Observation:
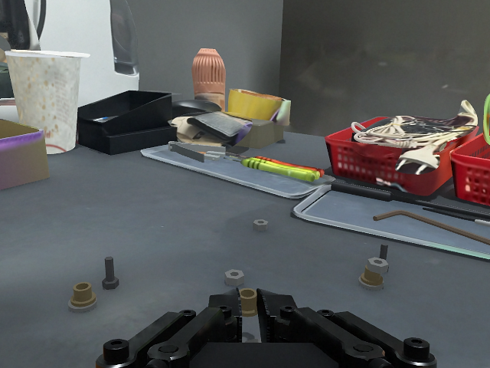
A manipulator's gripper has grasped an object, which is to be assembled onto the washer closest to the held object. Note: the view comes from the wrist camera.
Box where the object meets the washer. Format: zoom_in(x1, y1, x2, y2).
zoom_in(200, 268, 300, 368)
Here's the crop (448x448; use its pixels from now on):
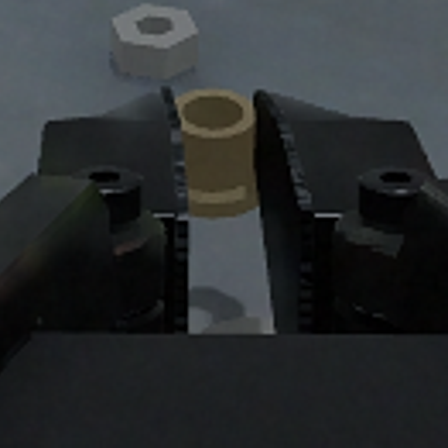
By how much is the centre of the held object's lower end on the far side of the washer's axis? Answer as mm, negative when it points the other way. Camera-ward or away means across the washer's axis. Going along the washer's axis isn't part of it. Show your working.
Lower end at [211, 182], washer at [254, 363]
Gap along the axis ≈ 15.9 mm
Pushed straight on, it lands at [207, 301]
Its miss has a component of 59.0 px to the far side
Scale that way ≈ 5.7 px/mm
Offset = 59.0 / 5.7 = 10.4 mm
Answer: 10.4
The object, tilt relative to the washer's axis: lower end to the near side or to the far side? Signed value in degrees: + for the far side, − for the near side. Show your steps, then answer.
If it were straight, the object would be seen about 57° from end-on
It's seen about 56° from end-on
Its tail end leans 57 - 56 = 1° to the near side, so its lower end points to the far side
Answer: 1
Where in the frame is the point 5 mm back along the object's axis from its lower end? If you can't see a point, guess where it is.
[212, 143]
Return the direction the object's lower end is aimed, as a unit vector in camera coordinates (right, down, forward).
[-0.02, 0.95, 0.32]
